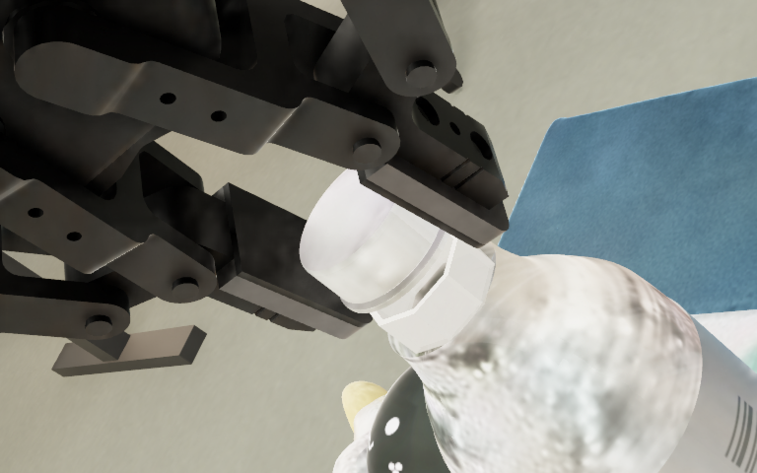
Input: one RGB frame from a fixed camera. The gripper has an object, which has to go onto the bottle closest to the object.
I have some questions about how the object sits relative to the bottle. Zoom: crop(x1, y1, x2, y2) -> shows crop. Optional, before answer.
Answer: crop(280, 140, 530, 390)
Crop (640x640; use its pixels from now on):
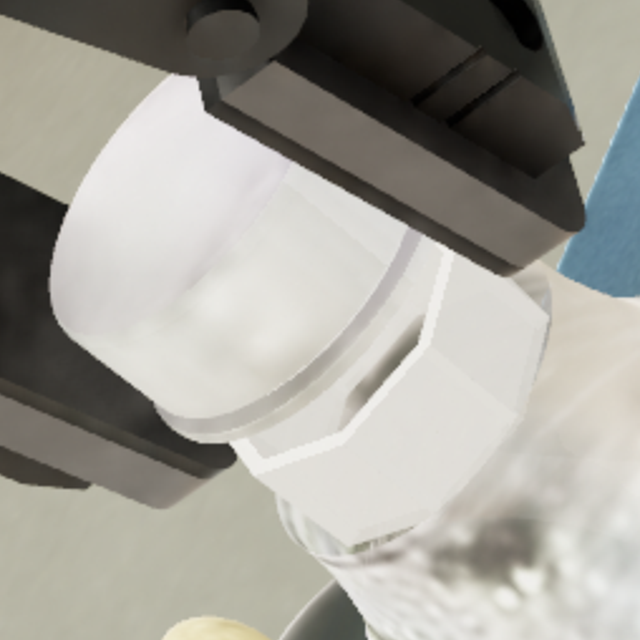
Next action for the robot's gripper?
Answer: Move the object 2 mm down in the image and 3 mm closer to the camera. Then guide it straight on.
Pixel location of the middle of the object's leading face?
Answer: [302, 275]
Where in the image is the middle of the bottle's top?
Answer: [334, 334]
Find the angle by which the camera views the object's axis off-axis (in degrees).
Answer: 62°
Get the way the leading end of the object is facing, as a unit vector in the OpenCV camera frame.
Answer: [0.69, 0.56, 0.46]
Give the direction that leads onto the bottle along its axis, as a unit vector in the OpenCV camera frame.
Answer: [0.70, 0.55, 0.45]
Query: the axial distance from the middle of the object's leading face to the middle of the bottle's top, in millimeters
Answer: 4 mm
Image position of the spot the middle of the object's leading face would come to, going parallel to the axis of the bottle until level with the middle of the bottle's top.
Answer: [335, 301]
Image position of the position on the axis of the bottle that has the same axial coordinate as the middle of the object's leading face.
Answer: [301, 308]
